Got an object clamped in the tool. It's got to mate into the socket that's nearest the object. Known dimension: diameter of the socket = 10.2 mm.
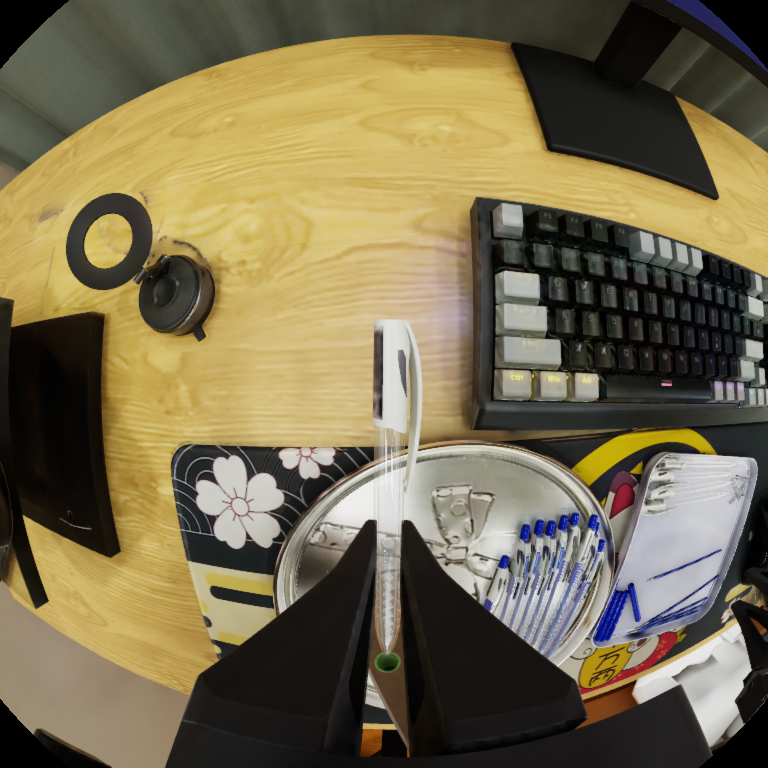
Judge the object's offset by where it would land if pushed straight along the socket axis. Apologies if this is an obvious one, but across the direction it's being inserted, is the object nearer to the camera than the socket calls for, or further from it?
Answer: nearer

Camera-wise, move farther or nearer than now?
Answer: Farther

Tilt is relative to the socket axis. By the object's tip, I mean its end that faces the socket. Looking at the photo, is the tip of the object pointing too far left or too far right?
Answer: It's pointing too far left.

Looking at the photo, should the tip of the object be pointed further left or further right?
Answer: It should be pointed further right.

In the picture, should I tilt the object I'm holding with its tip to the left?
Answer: No

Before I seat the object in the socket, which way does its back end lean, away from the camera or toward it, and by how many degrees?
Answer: Away from the camera, by 8 degrees.
